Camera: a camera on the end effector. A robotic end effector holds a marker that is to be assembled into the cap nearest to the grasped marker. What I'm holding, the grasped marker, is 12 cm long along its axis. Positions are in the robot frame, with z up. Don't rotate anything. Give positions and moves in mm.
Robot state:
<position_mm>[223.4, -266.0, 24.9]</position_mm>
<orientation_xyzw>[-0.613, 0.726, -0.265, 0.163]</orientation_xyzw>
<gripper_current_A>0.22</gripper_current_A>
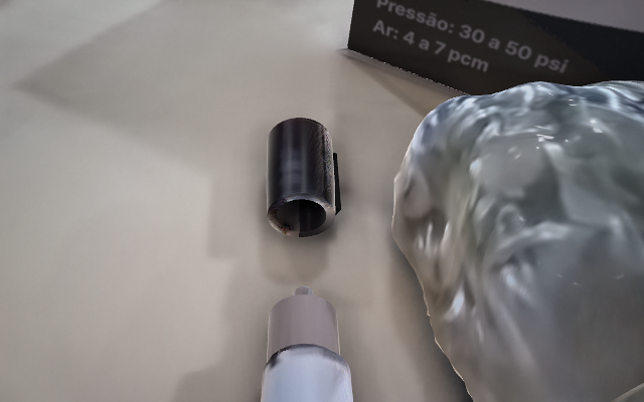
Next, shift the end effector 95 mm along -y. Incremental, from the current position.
[0.0, -95.0, 0.0]
